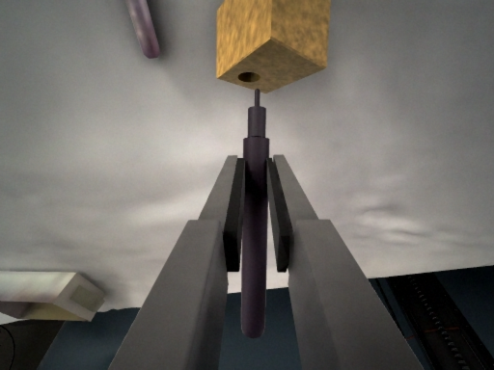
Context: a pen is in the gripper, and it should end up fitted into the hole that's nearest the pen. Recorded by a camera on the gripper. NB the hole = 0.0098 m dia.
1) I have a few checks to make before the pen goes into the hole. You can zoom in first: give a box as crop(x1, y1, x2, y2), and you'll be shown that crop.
crop(200, 50, 320, 170)
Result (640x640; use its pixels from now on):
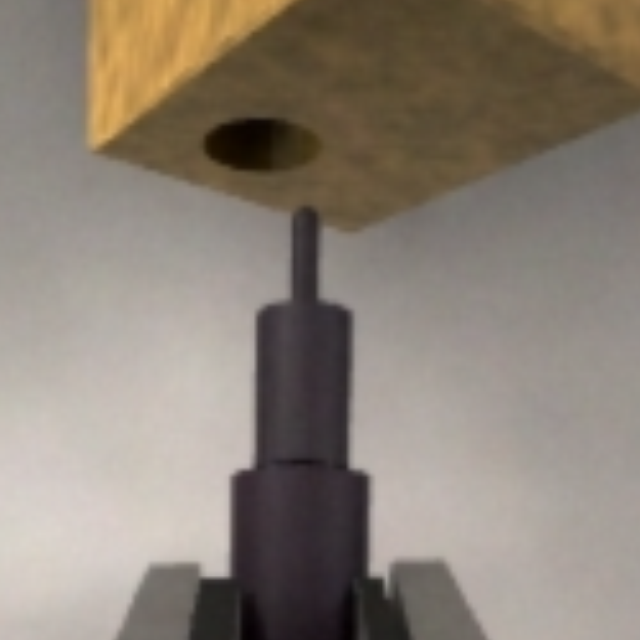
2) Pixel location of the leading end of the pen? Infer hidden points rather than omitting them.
(306,207)
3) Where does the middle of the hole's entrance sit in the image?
(261,147)
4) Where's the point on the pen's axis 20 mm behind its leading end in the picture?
(301,469)
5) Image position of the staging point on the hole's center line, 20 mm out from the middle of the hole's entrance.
(256,397)
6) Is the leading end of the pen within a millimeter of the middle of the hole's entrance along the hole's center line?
No
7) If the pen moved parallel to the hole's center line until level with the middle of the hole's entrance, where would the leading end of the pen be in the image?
(308,116)
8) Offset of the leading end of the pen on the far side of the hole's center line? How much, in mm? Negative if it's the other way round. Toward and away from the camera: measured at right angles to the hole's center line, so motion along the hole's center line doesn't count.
-5.3
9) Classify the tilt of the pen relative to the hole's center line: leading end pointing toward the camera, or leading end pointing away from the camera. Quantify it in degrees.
2 degrees away
